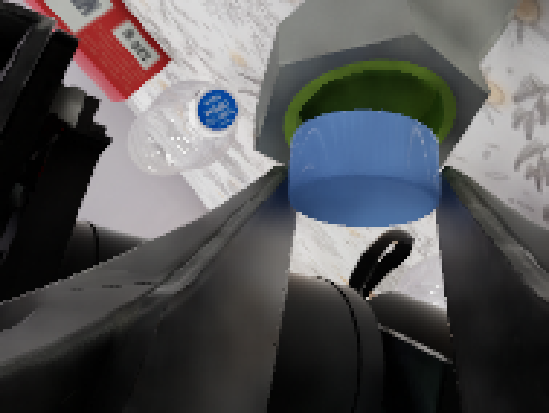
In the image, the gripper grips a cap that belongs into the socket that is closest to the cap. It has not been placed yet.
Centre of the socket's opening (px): (371, 123)
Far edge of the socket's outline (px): (377, 166)
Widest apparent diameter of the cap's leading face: 145 px
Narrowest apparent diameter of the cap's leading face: 65 px
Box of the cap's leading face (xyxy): [292, 108, 437, 173]
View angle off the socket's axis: 51 deg
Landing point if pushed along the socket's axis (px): (361, 122)

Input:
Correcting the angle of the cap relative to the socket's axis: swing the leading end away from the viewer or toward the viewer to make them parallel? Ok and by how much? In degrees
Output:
Away, 11 deg

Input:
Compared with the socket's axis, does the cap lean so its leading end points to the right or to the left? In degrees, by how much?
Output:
Right, 10 deg

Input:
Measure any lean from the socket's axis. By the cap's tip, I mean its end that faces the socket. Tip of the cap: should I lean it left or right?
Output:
Left.

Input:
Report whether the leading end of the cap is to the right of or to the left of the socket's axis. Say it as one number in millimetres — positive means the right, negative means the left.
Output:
-2.2

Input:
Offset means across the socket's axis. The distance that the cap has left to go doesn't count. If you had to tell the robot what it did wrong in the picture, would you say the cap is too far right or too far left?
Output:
I'd say it's too far left.
